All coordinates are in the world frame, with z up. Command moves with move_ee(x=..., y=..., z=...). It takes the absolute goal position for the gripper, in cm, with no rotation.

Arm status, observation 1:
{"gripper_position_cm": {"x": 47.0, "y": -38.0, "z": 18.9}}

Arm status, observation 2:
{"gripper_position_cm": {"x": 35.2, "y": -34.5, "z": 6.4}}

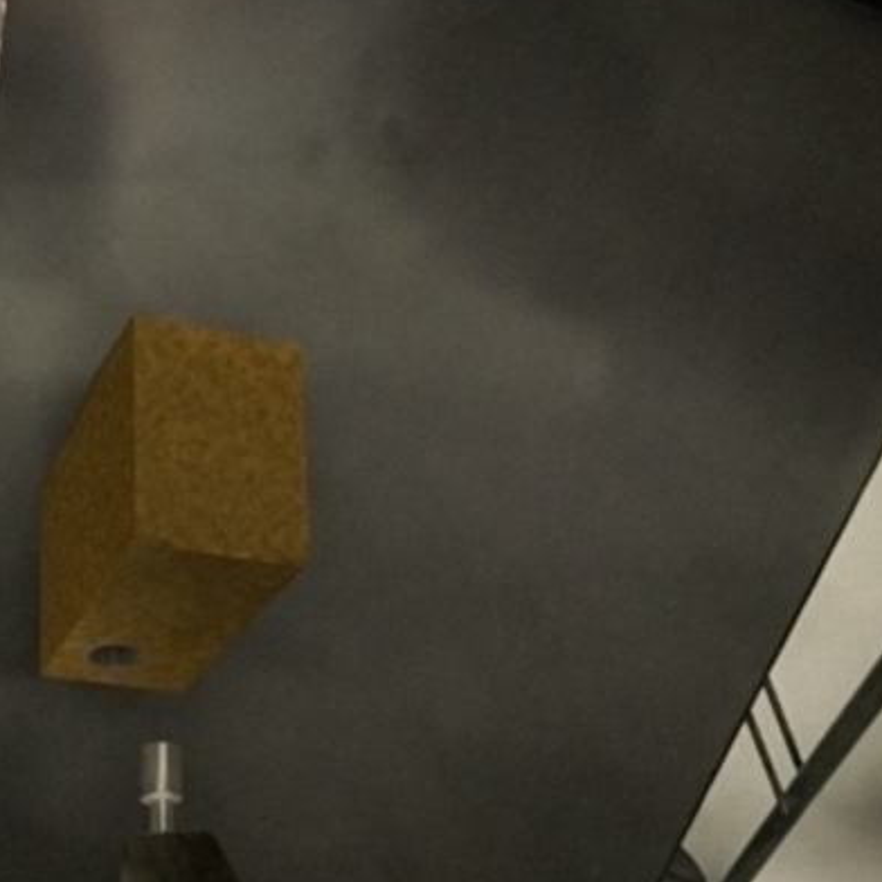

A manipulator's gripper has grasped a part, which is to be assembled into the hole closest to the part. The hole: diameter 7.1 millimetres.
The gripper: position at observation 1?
{"x": 47.0, "y": -38.0, "z": 18.9}
